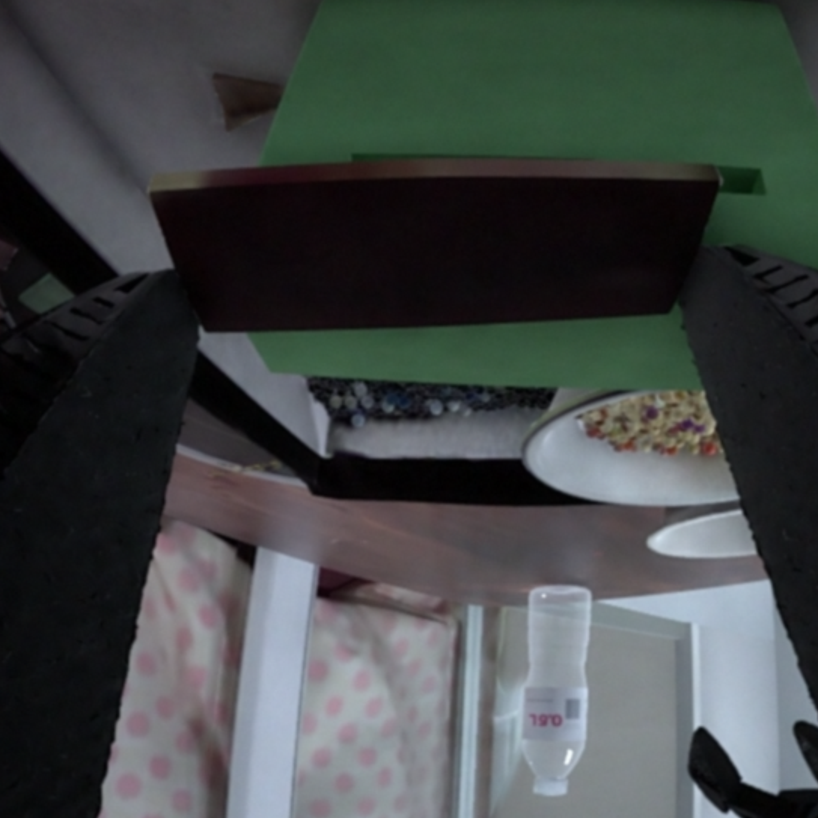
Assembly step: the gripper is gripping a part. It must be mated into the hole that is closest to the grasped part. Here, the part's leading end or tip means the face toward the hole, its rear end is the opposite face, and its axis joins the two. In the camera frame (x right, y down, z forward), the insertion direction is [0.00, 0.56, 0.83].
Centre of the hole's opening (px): (557, 171)
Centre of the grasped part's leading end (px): (435, 321)
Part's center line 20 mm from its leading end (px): (431, 199)
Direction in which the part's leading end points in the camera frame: [-0.06, 0.66, 0.75]
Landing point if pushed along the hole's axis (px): (436, 328)
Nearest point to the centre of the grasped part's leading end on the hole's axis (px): (558, 163)
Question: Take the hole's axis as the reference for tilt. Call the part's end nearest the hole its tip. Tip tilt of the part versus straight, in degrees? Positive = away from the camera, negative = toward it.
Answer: -7°
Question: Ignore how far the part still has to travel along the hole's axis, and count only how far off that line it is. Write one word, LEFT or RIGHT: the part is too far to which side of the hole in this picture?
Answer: LEFT
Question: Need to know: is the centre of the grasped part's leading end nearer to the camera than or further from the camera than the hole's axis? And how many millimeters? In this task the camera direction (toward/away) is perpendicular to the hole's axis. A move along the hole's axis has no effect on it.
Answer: Nearer, 25.8 mm
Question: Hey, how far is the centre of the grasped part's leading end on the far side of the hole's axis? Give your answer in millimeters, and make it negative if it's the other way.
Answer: -25.8
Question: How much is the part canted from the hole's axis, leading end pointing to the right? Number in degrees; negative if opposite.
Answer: -4
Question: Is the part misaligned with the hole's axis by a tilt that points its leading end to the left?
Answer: Yes
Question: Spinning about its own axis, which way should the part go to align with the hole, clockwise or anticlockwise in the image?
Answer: It should go clockwise.
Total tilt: 8°
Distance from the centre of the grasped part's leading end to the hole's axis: 30.6 mm
